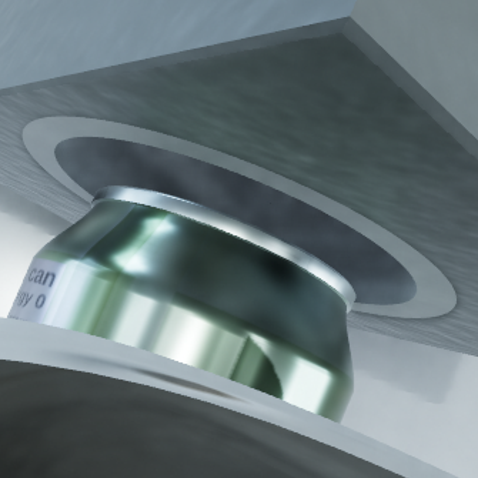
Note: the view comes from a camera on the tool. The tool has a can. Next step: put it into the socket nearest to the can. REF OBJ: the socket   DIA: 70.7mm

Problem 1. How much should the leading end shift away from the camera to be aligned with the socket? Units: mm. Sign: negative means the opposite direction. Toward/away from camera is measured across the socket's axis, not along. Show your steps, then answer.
Leading end at (222, 246), socket at (227, 229)
Gap along the axis ≈ 2.6 mm
Pushed straight in, it lands at (227, 234)
Its miss has a component of 5.1 px away from the camera
Scale that way ≈ 1.16 px/mm
Offset = 5.1 / 1.16 = 4.4 mm
=> -4.4
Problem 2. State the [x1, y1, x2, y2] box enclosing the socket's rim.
[54, 136, 416, 304]
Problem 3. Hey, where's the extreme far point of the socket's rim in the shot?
(213, 260)
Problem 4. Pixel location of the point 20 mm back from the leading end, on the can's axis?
(181, 341)
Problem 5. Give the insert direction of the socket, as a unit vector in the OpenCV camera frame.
[0.40, -0.92, 0.04]
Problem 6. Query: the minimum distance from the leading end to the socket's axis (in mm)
4.4 mm
